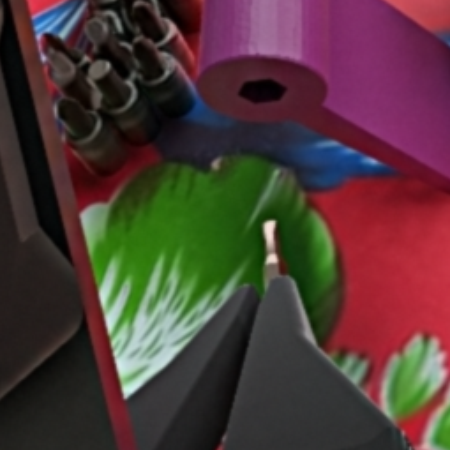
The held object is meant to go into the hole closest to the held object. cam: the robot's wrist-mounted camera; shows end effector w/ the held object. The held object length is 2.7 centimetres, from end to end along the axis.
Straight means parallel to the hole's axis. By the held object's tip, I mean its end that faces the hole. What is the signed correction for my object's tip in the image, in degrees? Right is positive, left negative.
7.9°
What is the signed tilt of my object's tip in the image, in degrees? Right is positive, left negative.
-7.9°
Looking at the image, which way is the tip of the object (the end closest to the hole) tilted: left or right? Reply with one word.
left
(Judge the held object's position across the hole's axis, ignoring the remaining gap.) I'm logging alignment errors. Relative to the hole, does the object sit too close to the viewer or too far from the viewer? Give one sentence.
It sits too close to the viewer.
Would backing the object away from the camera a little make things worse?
No
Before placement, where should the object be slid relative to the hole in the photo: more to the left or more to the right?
It should be slid more to the left.
